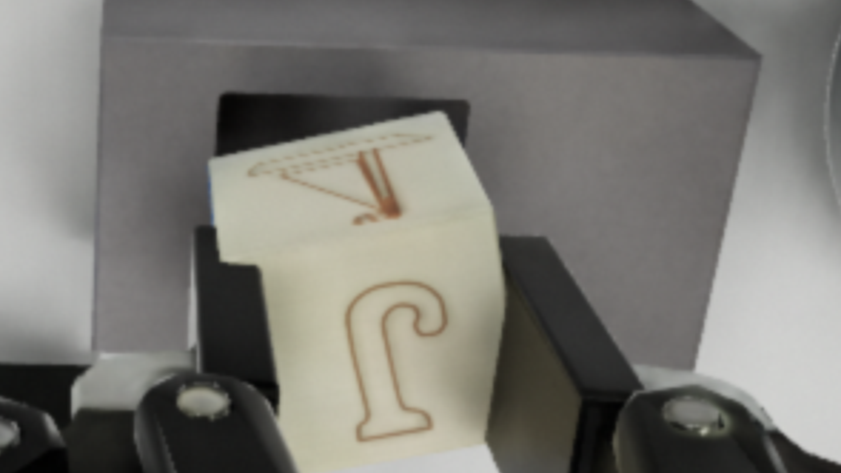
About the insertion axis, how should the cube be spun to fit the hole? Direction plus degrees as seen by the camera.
CW 15°
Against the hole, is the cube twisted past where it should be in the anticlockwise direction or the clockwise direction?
anticlockwise
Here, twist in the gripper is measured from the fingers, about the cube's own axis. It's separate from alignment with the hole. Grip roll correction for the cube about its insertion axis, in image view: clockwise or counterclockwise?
clockwise
